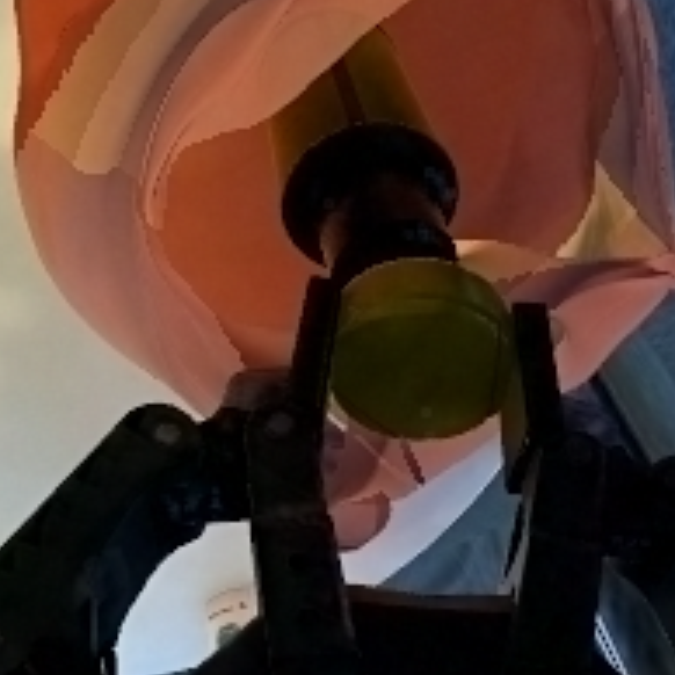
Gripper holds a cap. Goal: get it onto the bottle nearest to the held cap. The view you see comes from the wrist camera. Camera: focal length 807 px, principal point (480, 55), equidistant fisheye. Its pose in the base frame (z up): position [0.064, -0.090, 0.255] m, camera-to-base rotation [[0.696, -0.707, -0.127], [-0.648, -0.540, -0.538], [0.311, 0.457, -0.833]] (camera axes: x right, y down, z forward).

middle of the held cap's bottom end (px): (420, 329)
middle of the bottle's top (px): (395, 270)
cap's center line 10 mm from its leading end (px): (420, 359)
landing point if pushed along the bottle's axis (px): (394, 257)

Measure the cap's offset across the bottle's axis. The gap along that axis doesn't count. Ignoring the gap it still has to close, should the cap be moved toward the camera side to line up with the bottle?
No

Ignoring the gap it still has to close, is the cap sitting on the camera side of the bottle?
Yes

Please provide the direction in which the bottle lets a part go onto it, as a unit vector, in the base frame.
[0.00, 0.00, -1.00]

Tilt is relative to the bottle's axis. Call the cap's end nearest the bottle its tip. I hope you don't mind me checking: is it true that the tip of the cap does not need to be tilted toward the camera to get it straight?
No

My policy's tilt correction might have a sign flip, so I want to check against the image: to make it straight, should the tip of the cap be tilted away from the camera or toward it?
The tip should be tilted toward the camera.

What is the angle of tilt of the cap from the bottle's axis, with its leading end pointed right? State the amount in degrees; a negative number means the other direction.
+12.8

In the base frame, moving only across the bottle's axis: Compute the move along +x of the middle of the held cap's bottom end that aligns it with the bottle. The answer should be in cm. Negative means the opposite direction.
-0.31

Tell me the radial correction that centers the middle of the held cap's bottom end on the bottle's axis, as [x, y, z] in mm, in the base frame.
[-3.1, -3.2, 0.0]

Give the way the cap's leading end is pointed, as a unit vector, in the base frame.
[0.09, -0.26, -0.96]

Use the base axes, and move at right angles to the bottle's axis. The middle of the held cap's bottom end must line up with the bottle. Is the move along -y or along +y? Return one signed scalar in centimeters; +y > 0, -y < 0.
-0.32
